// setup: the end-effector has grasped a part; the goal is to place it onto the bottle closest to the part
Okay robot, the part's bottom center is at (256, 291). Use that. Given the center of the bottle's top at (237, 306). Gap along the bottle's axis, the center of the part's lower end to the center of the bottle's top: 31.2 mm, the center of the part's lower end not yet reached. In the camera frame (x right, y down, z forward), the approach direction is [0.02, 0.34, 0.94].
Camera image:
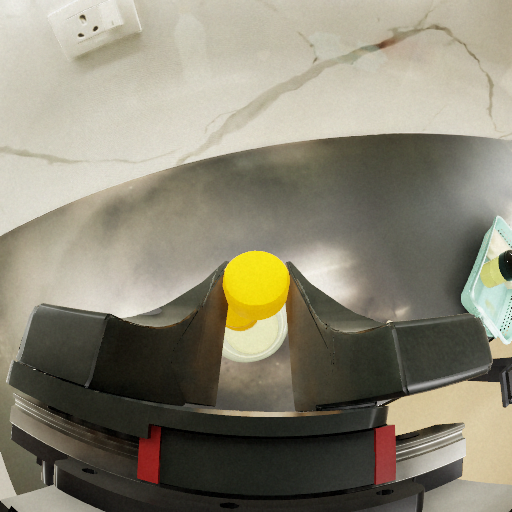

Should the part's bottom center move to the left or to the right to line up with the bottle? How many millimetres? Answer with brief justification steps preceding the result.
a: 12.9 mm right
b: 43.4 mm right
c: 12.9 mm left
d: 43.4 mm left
Bottom at (256, 291), bottle at (237, 306)
Gap along the axis ≈ 31.2 mm
Pushed straight on, it lands at (257, 301)
Its miss has a component of 19.9 px to the right
Scale that way ≈ 1.54 px/mm
Offset = 19.9 / 1.54 = 12.9 mm
Answer: c
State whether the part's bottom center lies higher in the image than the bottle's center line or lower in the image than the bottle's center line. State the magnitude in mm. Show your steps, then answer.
Bottom at (256, 291), bottle at (237, 306)
Gap along the axis ≈ 31.2 mm
Pushed straight on, it lands at (257, 301)
Its miss has a component of 4.8 px toward the top of the picture
Scale that way ≈ 1.52 px/mm
Offset = 4.8 / 1.52 = 3.2 mm
Answer: 3.2 mm higher
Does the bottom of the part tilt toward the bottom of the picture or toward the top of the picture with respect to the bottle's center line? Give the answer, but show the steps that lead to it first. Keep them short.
Bottom at (256, 291)
10 mm back along its center line: (256, 282)
If it were straight, that would be at (256, 287)
The difference has a component of 4.9 px toward the top of the picture
At about 1.97 px/mm, that's 4.9 / 1.97 = 2.5 mm
Its upper end leans asin(2.5 / 10) = 14° that way, so its bottom points toward the bottom of the picture
Answer: Down
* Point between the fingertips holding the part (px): (256, 258)
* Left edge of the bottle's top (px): (216, 306)
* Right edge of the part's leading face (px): (287, 291)
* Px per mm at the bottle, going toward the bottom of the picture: 1.5
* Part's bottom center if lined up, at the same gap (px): (232, 297)
